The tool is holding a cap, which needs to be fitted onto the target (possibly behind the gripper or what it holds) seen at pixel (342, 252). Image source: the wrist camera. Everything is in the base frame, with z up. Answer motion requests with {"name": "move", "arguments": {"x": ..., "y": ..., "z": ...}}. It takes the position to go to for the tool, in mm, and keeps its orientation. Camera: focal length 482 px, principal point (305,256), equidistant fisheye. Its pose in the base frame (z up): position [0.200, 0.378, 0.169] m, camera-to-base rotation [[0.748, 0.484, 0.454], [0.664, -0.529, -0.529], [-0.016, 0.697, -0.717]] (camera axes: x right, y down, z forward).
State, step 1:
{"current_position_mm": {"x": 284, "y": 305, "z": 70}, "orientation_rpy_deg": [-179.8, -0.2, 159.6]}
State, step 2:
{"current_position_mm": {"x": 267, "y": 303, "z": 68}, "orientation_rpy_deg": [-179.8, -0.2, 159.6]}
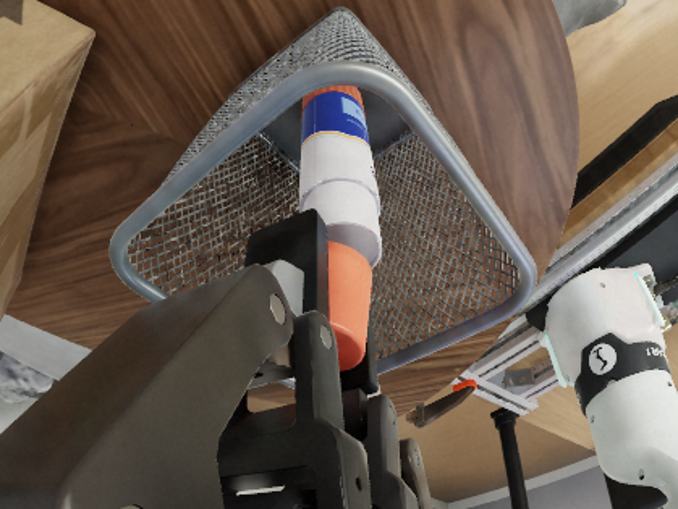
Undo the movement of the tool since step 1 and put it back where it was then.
{"name": "move", "arguments": {"x": 284, "y": 305, "z": 70}}
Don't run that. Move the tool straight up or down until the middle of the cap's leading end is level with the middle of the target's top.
{"name": "move", "arguments": {"x": 267, "y": 303, "z": 63}}
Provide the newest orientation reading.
[-179.8, -0.2, 159.6]
